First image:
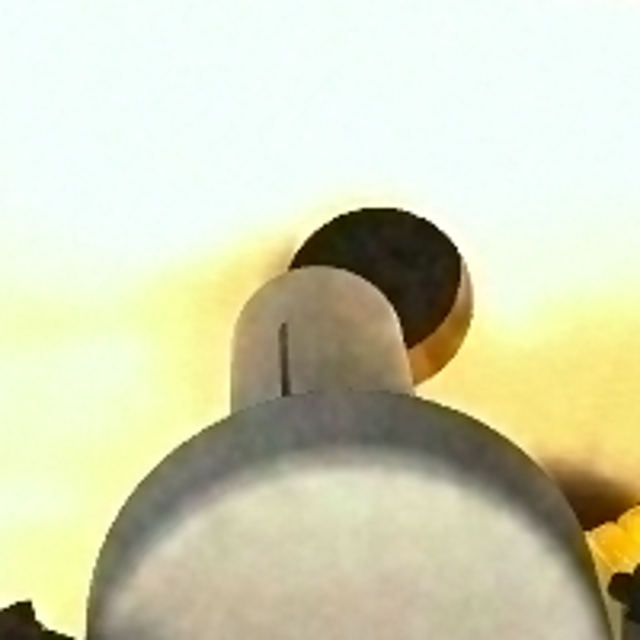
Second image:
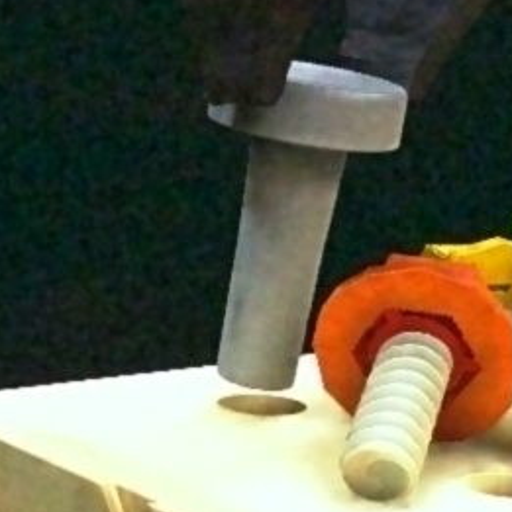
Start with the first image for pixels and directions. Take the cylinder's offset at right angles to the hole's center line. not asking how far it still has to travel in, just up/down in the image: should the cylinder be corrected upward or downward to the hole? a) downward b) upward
b
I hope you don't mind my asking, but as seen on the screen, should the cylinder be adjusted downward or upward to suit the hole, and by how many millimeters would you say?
Upward, 2.2 mm
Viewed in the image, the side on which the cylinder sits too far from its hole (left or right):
Left
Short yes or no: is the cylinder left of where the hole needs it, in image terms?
Yes
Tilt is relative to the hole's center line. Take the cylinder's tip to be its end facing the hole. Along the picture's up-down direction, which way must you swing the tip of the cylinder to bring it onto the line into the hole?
Downward
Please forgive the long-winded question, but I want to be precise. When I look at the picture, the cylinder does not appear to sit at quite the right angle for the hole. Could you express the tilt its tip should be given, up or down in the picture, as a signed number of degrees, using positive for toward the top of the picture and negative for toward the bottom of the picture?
-8.3°
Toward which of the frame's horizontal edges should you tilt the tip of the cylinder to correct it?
Toward the bottom edge
